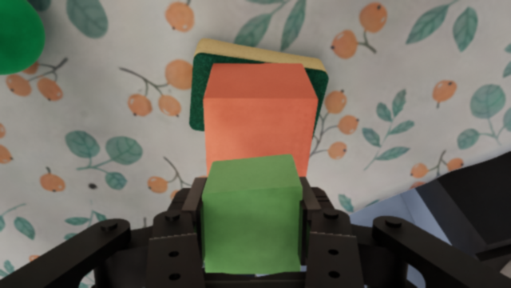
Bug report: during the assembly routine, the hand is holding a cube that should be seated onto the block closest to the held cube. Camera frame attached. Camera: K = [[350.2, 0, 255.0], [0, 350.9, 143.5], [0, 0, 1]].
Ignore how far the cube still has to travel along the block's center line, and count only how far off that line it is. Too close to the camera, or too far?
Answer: Too close.

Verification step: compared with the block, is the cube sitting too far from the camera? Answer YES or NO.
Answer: NO

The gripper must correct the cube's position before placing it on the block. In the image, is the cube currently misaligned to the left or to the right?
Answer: To the left

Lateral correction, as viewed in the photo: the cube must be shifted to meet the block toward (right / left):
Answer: Right

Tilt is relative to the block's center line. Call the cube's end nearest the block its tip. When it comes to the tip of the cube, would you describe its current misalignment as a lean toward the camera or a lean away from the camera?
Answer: Away
